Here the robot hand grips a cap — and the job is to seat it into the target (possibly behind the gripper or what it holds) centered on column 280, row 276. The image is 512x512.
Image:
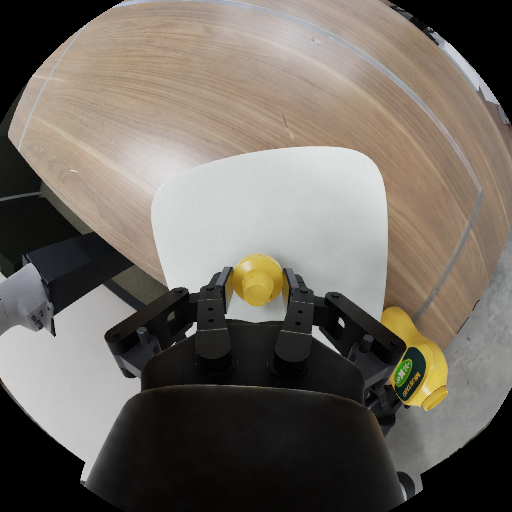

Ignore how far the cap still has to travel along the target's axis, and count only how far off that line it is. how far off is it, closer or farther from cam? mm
closer, 3.7 mm
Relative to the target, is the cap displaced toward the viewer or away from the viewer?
Toward the viewer
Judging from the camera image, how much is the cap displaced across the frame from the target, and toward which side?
19.2 mm toward the left
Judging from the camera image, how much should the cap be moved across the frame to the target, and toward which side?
19.2 mm toward the right
